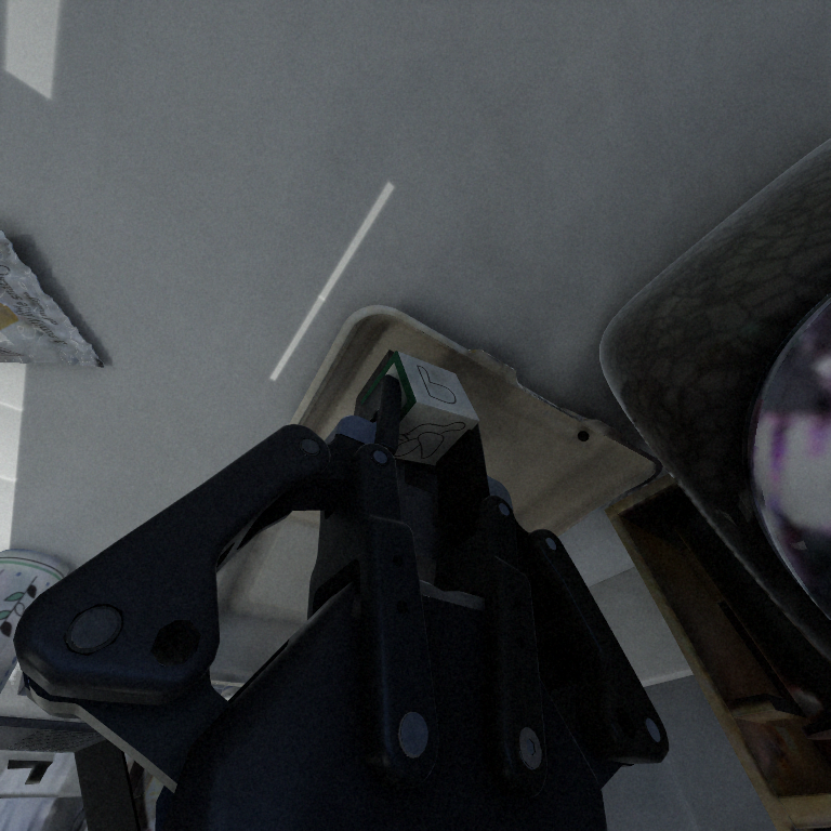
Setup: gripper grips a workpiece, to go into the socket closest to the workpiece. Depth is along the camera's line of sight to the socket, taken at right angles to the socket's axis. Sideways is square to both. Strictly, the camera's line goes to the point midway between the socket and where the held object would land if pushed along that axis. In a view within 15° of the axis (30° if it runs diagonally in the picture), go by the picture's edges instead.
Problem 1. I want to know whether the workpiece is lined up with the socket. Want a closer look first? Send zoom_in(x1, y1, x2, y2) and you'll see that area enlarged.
zoom_in(260, 340, 500, 580)
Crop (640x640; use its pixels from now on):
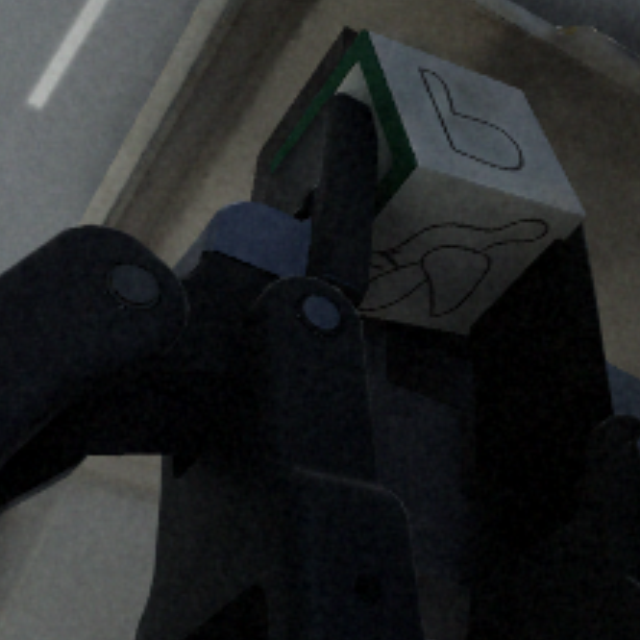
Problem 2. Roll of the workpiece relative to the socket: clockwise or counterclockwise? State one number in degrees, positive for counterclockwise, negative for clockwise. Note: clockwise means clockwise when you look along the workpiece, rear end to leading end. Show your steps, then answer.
Across its leading end, its midline runs from [282, 230] to [446, 269]
Matched to the socket, that would run from [281, 211] to [450, 286]
So it's rolled about 15° counterclockwise
Answer: 15
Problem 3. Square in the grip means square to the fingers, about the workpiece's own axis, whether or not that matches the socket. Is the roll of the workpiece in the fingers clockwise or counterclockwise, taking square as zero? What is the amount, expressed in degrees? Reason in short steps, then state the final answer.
Across its leading end, its midline runs from [282, 230] to [446, 269]
Square in the fingers, that would run from [281, 210] to [450, 288]
So it's rolled about 16° counterclockwise
Answer: Counterclockwise, 16°
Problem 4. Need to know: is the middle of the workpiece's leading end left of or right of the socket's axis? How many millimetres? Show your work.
Leading end at [369, 250], socket at [468, 342]
Gap along the axis ≈ 3.5 mm
Pushed straight in, it lands at [358, 264]
Its miss has a component of 134.3 px left
Scale that way ≈ 6.1 px/mm
Offset = 134.3 / 6.1 = 22.0 mm
Answer: Left, 22.0 mm
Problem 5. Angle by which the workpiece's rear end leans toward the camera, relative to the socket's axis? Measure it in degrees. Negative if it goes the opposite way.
-1
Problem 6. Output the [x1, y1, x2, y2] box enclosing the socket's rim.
[384, 242, 558, 449]
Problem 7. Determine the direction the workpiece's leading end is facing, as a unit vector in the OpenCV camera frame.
[-0.54, 0.67, 0.52]
